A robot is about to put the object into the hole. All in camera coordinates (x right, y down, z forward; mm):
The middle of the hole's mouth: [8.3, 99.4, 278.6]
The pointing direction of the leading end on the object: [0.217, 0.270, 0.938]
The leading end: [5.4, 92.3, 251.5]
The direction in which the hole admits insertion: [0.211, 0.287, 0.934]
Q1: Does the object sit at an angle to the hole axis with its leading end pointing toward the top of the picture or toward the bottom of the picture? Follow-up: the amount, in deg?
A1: up, 1°

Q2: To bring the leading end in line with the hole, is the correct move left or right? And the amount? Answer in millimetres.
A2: left, 3.0 mm

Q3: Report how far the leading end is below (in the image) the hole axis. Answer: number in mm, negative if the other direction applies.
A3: 1.1
